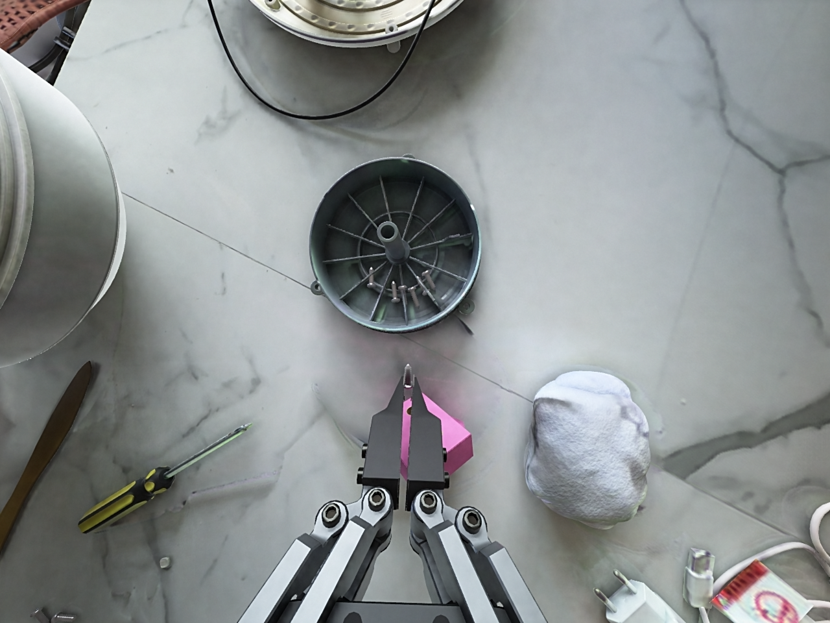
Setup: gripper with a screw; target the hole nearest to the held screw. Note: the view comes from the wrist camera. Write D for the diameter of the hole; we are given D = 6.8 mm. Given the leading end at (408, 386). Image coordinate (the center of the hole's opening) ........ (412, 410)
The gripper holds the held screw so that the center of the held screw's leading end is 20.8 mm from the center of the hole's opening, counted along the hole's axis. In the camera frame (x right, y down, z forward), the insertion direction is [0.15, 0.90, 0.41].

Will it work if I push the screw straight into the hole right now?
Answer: No. Swing the screw's rear end 9° to the left and 3° away from the viewer, pivoting on its leading end. Move the screw 0.4 cm away from the viewer. Then slide it straight in.
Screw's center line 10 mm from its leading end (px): (408, 372)
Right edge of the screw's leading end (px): (413, 386)
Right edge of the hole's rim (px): (418, 409)
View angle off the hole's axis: 46°
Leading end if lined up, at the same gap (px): (406, 383)
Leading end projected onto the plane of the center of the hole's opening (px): (413, 414)
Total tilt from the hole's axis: 9°
